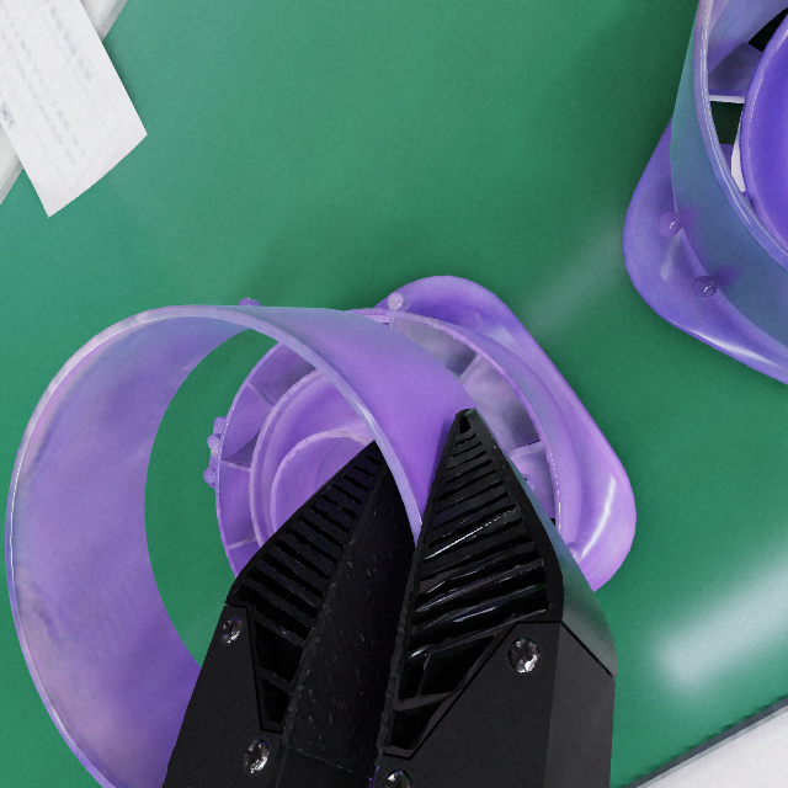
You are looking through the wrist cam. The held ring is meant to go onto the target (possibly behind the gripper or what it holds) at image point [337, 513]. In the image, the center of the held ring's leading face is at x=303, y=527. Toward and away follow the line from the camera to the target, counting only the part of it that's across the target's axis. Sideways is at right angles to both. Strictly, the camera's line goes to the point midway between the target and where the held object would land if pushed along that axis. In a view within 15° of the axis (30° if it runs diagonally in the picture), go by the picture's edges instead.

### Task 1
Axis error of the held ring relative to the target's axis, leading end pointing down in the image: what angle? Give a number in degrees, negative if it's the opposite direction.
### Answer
0
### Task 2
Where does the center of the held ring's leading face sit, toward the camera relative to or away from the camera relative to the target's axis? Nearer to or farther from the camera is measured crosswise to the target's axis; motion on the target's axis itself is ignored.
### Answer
Away
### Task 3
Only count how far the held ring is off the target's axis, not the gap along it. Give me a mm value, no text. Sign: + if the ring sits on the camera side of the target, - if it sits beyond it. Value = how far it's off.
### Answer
-5.7
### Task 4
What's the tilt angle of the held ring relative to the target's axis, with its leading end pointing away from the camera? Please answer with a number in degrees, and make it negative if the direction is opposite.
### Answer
1
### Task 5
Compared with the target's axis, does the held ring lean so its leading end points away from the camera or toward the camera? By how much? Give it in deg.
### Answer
1 degree away
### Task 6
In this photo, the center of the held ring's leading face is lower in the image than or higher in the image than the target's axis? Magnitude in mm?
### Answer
0.1 mm lower
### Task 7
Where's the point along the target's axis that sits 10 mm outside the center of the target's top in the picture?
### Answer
x=319, y=520
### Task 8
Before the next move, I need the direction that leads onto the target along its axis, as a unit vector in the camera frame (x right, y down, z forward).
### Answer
[0.42, -0.03, 0.91]
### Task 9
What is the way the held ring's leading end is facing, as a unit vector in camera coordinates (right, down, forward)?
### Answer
[0.41, -0.02, 0.91]
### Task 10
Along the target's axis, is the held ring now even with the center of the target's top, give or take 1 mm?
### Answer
No
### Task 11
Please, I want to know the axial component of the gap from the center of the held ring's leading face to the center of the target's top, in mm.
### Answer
10.6
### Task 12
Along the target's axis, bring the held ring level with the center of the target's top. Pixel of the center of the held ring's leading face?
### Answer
x=322, y=519
